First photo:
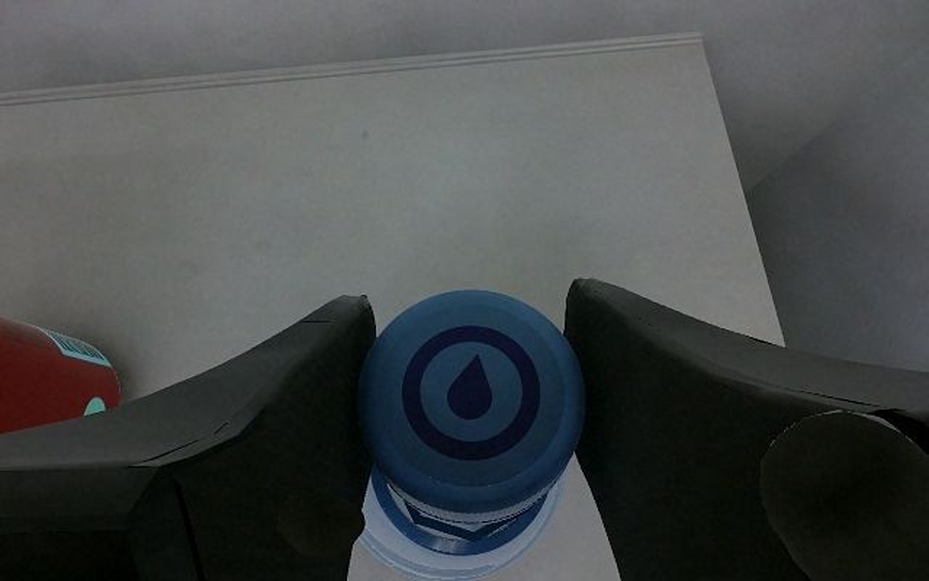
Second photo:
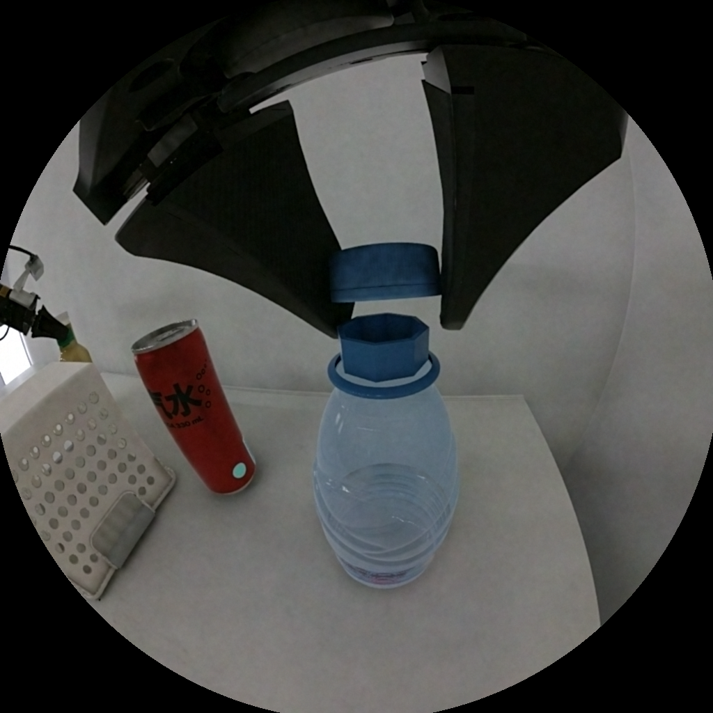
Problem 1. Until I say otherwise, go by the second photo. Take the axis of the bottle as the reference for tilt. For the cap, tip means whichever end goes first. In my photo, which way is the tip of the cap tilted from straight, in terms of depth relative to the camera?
Toward the camera
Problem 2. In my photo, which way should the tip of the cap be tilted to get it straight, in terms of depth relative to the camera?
Away from the camera
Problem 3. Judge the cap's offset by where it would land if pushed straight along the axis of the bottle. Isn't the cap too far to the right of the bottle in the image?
Yes
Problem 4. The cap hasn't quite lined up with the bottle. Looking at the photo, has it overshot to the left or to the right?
It has overshot to the right.
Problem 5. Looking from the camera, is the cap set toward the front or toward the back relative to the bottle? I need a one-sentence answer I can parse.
It is set toward the back.
